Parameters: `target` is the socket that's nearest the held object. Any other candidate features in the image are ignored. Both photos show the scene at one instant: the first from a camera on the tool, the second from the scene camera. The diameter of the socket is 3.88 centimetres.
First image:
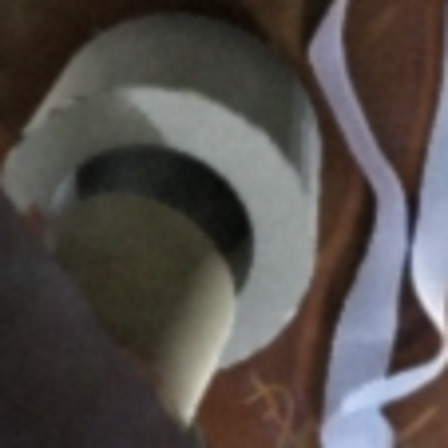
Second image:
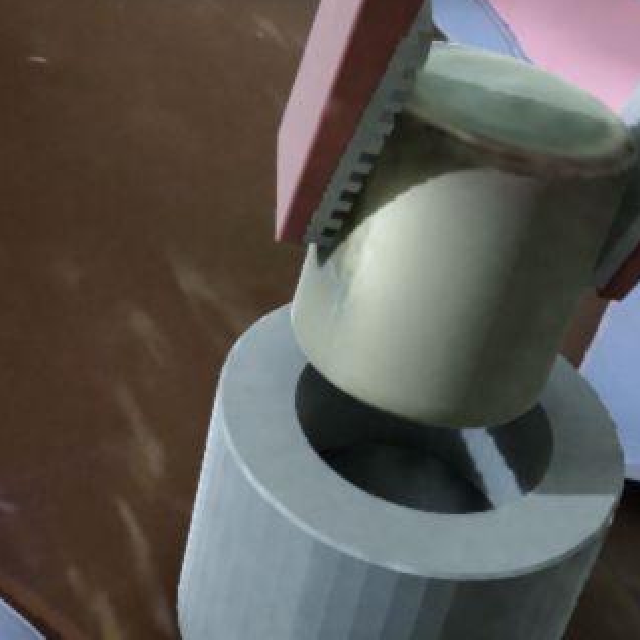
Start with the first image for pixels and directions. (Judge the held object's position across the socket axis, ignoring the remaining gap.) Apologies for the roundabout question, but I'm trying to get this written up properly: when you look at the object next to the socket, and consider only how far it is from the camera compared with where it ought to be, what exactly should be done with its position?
Move it closer to the camera
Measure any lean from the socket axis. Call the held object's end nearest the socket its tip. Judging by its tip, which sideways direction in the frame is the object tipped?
Right
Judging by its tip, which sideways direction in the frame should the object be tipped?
Left
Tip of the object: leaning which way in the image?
Right
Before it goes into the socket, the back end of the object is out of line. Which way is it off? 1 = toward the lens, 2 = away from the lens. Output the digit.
2
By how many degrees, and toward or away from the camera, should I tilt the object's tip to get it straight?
2.0 degrees, away from the camera.
